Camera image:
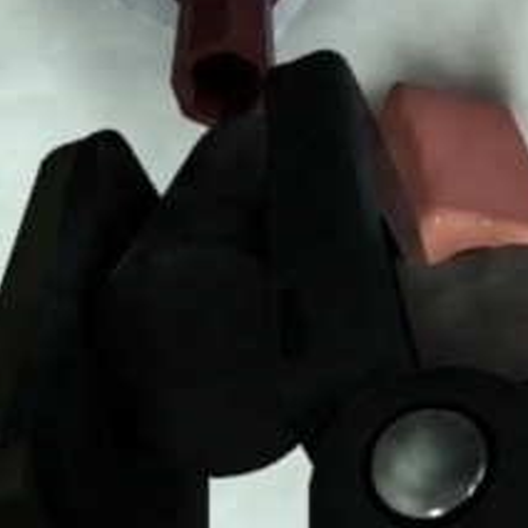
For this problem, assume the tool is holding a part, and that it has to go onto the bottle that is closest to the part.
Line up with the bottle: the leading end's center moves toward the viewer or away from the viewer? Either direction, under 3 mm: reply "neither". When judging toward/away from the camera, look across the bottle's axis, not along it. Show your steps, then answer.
Leading end at x=262, y=191, bottle at x=223, y=86
Gap along the axis ≈ 16.8 mm
Pushed straight on, it lands at x=259, y=101
Its miss has a component of 15.7 px away from the viewer
Scale that way ≈ 7.24 px/mm
Offset = 15.7 / 7.24 = 2.2 mm
Final answer: neither

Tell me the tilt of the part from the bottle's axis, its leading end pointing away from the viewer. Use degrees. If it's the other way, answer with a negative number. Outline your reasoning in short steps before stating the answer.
If it were straight, the part would be seen about 38° from end-on
It's seen about 20° from end-on
Its tail end leans 38 - 20 = 18° toward the viewer, so its leading end points away from the viewer
Final answer: 18

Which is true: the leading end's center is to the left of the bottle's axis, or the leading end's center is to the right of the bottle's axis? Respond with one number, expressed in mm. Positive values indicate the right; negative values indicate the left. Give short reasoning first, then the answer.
Leading end at x=262, y=191, bottle at x=223, y=86
Gap along the axis ≈ 16.8 mm
Pushed straight on, it lands at x=259, y=101
Its miss has a component of 35.4 px to the right
Scale that way ≈ 8.42 px/mm
Offset = 35.4 / 8.42 = 4.2 mm
Final answer: 4.2

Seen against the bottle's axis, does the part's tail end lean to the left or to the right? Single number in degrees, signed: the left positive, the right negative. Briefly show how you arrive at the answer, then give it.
Leading end at x=262, y=191
30 mm back along its center line: x=216, y=328
If it were straight, that would be at x=272, y=446
The difference has a component of 55.0 px to the left
At about 13.69 px/mm, that's 55.0 / 13.69 = 4.0 mm
Its tail end leans asin(4.0 / 30) = 8° that way, so its leading end points to the right
Final answer: 8

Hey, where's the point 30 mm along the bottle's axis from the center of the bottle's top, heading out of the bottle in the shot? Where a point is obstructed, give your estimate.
x=219, y=264
